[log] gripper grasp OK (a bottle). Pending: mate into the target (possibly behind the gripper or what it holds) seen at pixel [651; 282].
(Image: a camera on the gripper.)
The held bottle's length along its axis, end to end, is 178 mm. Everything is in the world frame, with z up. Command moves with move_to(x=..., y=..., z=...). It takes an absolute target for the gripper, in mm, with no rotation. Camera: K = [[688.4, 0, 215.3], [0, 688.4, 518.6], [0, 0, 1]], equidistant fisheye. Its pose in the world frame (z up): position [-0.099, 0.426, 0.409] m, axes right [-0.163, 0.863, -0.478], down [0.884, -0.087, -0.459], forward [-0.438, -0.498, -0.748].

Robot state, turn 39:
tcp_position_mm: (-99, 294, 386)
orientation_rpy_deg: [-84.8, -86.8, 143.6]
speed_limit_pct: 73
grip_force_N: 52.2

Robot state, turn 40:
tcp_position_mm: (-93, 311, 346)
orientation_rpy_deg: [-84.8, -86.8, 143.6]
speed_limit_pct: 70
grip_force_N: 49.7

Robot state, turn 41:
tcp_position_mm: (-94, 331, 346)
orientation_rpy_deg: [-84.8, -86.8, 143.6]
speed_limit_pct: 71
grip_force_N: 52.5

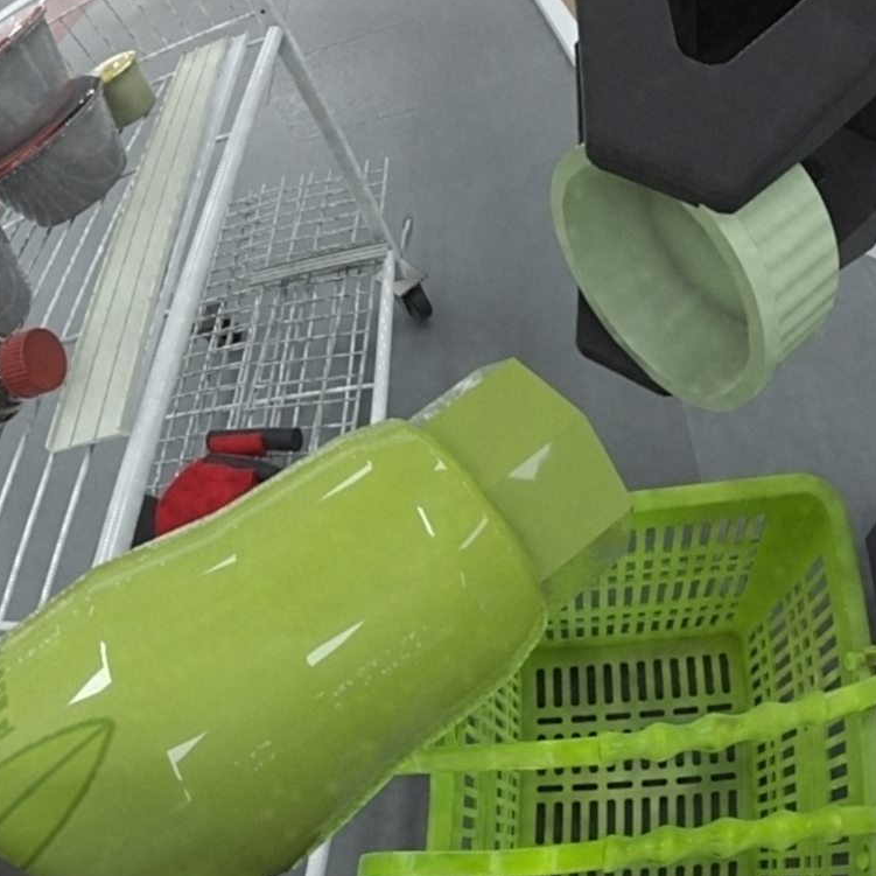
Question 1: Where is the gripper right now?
(-94, 331, 346)
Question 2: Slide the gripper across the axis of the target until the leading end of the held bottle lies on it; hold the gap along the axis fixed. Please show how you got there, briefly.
Now at (-94, 331, 346)
Move by (-2, -2, 12)
x: -94 - 2 = -96
y: 331 - 2 = 329
z: 346 + 12 = 358
So: move_to(x=-96, y=329, z=358)
